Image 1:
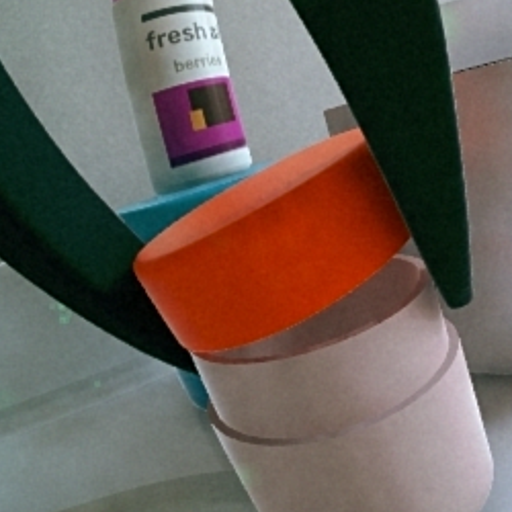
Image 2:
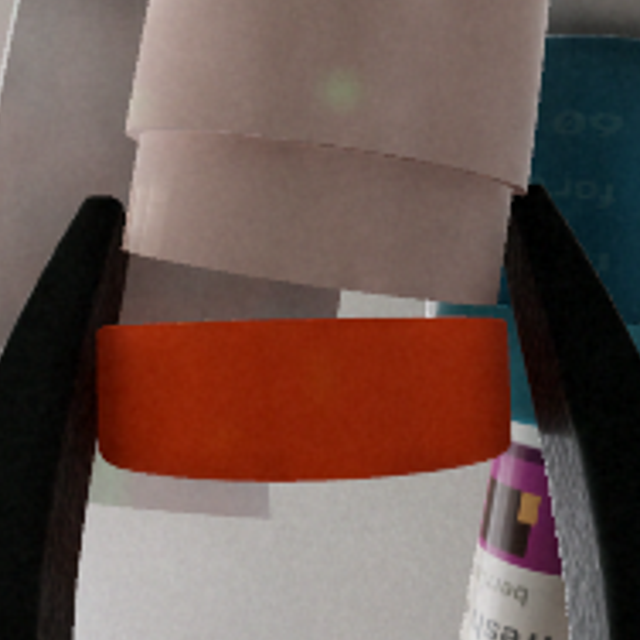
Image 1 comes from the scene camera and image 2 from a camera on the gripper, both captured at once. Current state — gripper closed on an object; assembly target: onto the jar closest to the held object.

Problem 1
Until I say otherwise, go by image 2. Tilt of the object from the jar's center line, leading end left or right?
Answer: left
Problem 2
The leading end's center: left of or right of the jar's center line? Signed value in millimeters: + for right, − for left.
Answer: 0.1
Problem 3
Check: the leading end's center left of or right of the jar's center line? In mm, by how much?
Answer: 0.1 mm right
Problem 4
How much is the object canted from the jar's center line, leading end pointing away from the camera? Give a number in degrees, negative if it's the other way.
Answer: 7.3
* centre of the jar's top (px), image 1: [306, 300]
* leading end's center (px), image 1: [297, 266]
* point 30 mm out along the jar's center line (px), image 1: [260, 154]
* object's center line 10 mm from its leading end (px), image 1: [272, 223]
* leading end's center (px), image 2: [302, 328]
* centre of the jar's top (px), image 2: [309, 277]
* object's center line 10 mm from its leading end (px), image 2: [304, 402]
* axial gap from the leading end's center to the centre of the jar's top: 7.0 mm
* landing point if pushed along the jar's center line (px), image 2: [309, 277]
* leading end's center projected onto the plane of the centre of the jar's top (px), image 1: [307, 298]
